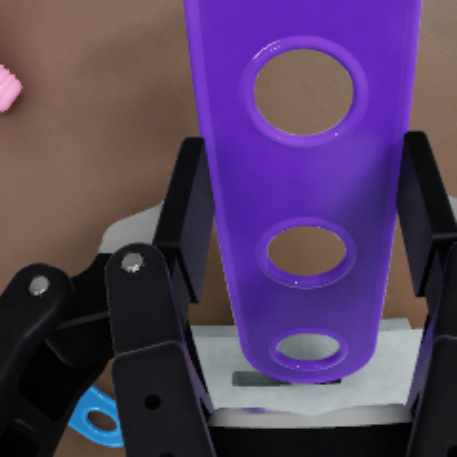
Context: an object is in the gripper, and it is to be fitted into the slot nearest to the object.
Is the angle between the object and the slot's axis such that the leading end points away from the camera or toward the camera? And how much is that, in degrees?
Toward, 4.3 degrees
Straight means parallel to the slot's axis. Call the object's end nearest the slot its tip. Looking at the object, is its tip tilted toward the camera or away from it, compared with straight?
toward
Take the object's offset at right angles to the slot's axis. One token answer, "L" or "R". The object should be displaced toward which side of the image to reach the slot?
L
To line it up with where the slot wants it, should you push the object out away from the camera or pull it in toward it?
Push out
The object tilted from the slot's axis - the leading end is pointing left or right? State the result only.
Left
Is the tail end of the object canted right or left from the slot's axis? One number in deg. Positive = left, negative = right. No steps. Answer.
-1.8
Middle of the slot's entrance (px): [286, 378]
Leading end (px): [309, 380]
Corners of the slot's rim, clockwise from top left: [231, 371], [341, 368], [342, 383], [230, 386]
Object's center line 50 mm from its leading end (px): [307, 309]
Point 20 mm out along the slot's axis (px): [282, 358]
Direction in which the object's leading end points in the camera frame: [-0.02, 0.80, 0.60]
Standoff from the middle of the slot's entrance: 11.3 mm
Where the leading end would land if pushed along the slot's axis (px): [310, 390]
